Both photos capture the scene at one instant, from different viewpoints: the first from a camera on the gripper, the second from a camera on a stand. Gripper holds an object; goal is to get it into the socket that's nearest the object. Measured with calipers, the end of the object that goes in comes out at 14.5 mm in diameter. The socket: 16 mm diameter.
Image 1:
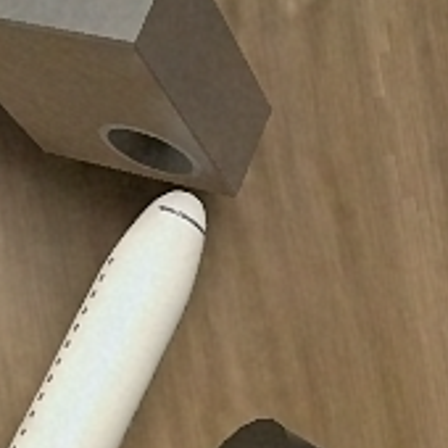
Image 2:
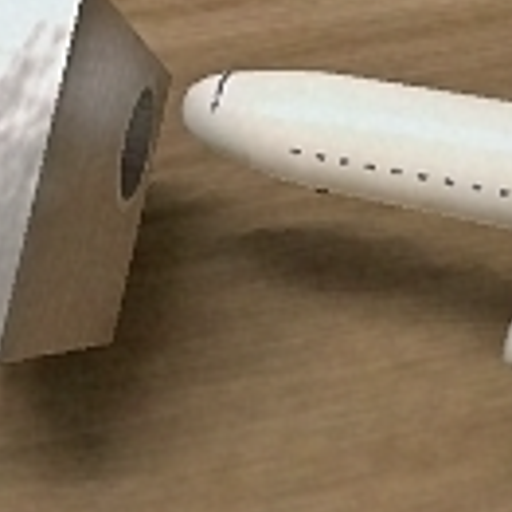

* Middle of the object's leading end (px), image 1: (190, 193)
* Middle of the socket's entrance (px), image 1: (149, 152)
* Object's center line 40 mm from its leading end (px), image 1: (89, 399)
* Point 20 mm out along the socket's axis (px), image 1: (105, 256)
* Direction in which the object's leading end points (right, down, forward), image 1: [0.43, -0.85, 0.29]
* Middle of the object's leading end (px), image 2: (181, 104)
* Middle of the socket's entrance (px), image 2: (137, 144)
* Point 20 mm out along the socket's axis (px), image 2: (282, 173)
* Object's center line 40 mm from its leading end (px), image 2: (477, 160)
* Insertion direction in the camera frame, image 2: [-0.93, -0.20, 0.31]
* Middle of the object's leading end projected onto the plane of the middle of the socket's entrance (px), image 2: (157, 99)
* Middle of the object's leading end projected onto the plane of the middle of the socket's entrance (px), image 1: (197, 175)
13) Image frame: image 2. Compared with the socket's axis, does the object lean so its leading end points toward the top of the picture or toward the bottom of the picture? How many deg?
0°
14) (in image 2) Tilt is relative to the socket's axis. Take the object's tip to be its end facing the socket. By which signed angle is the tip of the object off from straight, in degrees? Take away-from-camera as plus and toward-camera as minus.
+6°
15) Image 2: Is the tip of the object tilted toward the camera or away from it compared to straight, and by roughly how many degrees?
Away from the camera, 6°
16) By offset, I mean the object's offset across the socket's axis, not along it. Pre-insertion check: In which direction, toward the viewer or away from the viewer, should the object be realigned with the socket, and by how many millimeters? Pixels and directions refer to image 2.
Toward the viewer, 6.6 mm
